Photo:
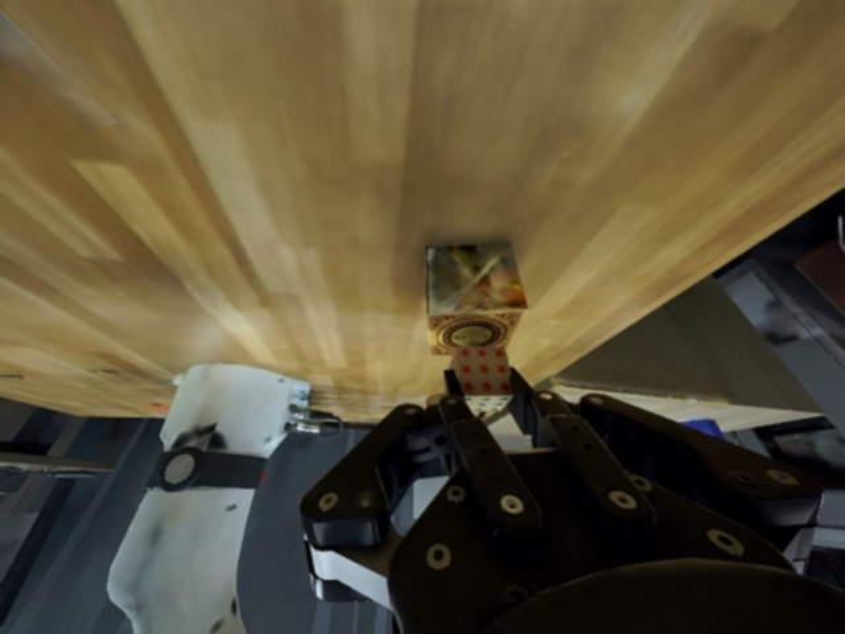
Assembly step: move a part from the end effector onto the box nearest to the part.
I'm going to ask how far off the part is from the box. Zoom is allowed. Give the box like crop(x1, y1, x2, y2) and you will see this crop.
crop(380, 240, 600, 460)
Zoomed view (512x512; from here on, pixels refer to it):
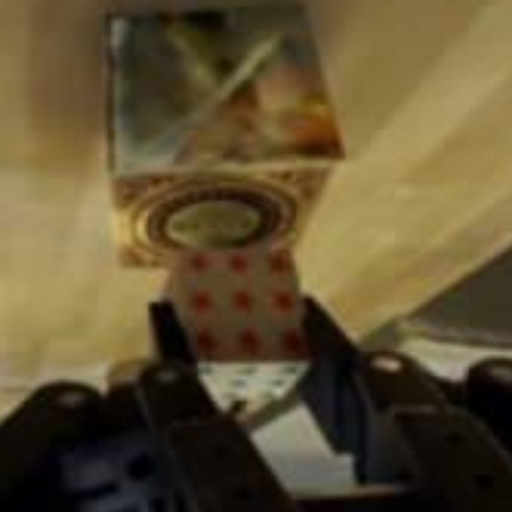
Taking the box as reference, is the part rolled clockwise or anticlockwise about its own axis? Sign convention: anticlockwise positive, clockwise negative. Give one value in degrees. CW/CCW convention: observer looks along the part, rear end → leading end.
-7.1
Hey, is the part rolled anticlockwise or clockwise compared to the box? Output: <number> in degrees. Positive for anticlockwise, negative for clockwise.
-7.1
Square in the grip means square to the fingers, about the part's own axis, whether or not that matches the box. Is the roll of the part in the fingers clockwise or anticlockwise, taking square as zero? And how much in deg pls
6.8 degrees clockwise
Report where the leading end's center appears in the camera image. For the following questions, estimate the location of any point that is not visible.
(221, 272)
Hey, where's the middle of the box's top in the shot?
(212, 224)
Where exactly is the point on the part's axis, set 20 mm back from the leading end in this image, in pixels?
(231, 343)
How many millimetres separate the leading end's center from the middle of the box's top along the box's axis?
15 mm
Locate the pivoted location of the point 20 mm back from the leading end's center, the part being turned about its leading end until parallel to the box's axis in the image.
(231, 344)
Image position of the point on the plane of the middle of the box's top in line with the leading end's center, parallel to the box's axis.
(215, 224)
